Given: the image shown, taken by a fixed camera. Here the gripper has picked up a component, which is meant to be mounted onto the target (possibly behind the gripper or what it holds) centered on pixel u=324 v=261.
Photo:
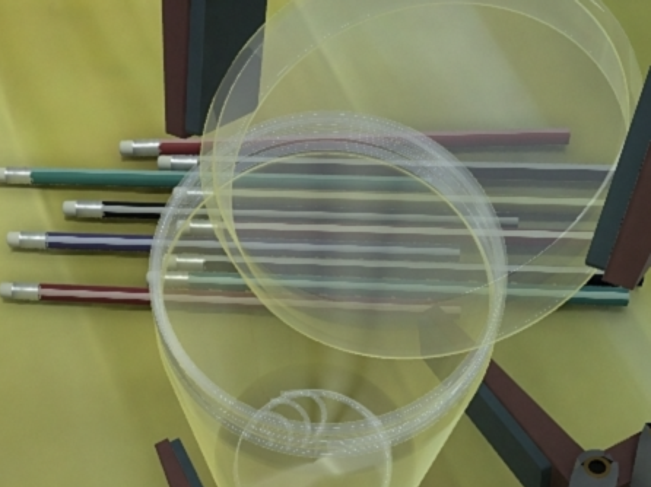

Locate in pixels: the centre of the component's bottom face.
(414, 167)
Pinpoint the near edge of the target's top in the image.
(296, 433)
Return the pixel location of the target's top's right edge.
(509, 283)
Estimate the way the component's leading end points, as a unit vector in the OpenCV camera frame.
[0.36, 0.33, 0.87]
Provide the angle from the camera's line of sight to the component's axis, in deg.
31°
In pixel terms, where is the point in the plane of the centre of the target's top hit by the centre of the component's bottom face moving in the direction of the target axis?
(407, 199)
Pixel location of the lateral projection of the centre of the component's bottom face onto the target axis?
(325, 232)
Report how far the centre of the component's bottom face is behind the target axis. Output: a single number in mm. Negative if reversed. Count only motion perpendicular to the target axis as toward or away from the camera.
14.8
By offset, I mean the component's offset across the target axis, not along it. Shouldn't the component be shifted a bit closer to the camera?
Yes
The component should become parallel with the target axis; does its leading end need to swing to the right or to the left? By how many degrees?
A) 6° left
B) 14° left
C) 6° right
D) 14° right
B
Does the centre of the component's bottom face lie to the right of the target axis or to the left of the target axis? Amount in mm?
Right, 13.6 mm
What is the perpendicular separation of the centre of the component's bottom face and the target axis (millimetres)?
20.1 mm
